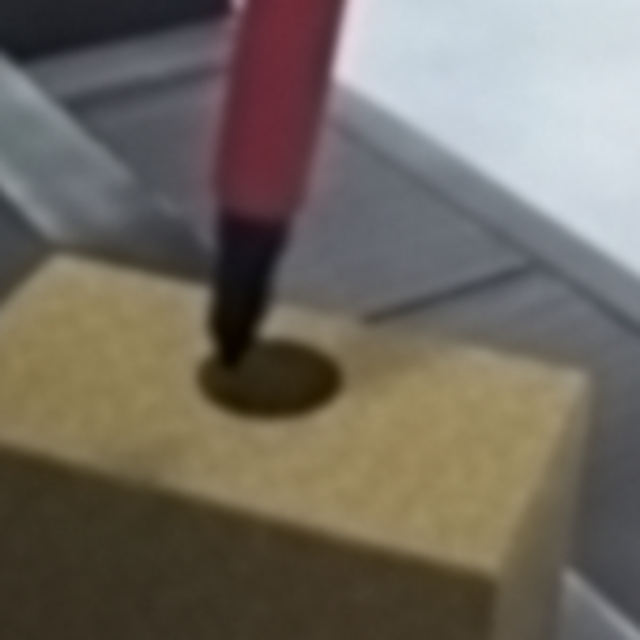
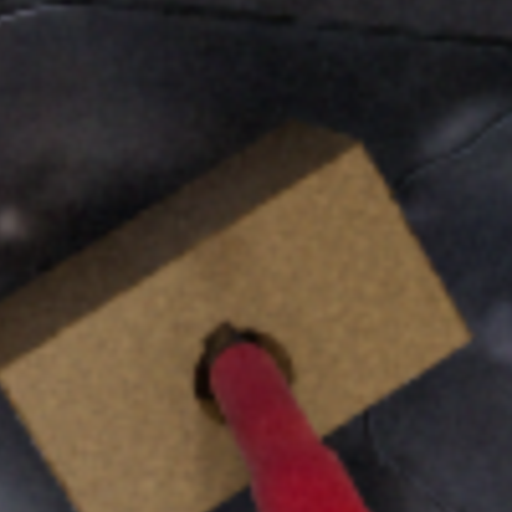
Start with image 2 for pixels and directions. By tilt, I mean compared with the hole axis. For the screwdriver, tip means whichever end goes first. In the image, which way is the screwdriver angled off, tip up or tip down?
Tip up
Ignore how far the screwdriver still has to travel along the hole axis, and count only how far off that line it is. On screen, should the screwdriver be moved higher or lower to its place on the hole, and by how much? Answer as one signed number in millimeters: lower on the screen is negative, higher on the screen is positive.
-7.5 mm
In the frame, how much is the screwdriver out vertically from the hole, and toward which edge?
7.5 mm, toward the top edge
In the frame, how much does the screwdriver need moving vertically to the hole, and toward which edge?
7.5 mm, toward the bottom edge
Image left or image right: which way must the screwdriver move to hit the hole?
Image right
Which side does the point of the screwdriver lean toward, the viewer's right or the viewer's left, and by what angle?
The viewer's right, 4°
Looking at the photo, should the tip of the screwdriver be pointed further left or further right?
It should be pointed further left.
